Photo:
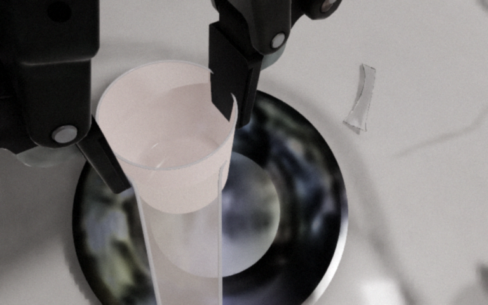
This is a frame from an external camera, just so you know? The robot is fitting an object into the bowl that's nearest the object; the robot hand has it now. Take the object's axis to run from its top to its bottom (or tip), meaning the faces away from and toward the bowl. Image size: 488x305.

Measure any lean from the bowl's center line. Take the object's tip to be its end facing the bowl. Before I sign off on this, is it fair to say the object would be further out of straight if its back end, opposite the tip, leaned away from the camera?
Yes

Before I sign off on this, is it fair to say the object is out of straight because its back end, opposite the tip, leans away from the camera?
Yes

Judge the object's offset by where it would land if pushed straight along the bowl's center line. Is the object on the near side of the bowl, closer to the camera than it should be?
No

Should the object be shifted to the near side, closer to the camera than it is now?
Yes

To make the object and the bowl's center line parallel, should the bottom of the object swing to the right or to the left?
right
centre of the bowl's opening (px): [215, 193]
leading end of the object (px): [182, 171]
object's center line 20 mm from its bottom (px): [177, 150]
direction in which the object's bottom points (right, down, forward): [-0.08, 0.51, 0.86]
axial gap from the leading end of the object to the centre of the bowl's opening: 4.5 mm
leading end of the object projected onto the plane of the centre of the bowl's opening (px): [183, 174]
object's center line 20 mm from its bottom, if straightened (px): [176, 155]
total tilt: 7°
